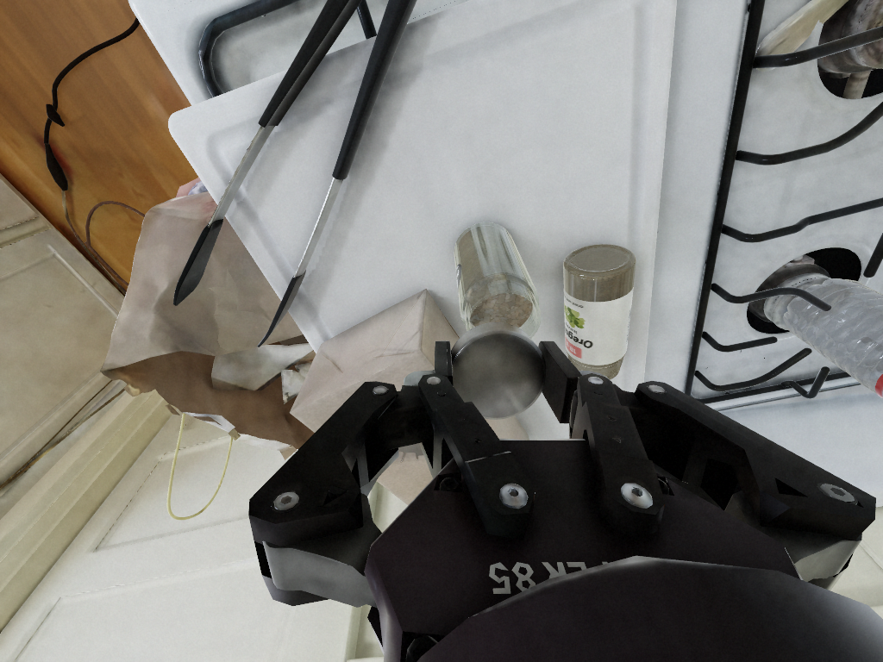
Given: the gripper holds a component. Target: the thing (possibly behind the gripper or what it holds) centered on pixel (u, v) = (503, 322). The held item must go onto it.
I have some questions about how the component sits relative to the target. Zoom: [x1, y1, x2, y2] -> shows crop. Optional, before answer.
[360, 250, 570, 460]
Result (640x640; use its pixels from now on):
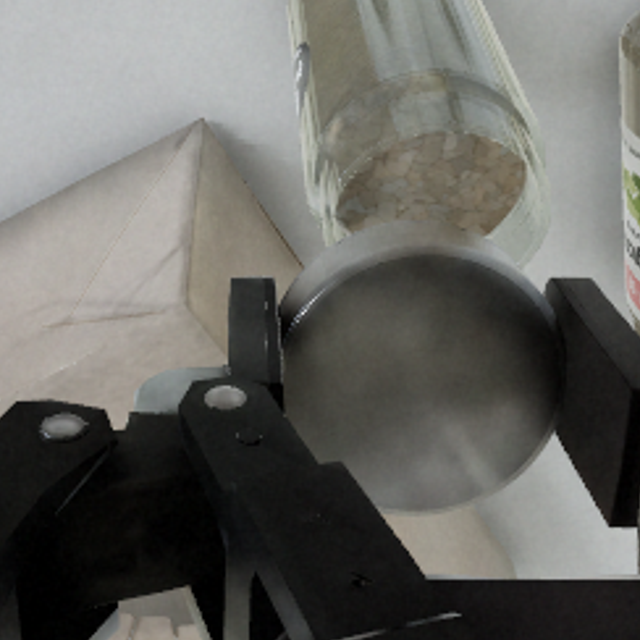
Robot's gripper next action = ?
Tilt the component's rear end 5.9 degrees left and 19.1 degrees away from the camera, pivoting on its leading end. Move the component 10 mm right and 8 mm toward the camera. Then guide it straight on.
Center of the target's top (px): (437, 222)
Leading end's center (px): (407, 353)
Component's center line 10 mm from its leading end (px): (418, 379)
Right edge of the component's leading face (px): (544, 318)
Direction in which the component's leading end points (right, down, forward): [-0.03, -0.29, 0.96]
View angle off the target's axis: 36.9 degrees
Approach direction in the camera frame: [-0.02, -0.60, 0.80]
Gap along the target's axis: 21 mm
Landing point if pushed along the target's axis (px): (391, 271)
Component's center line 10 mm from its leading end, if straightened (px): (416, 398)
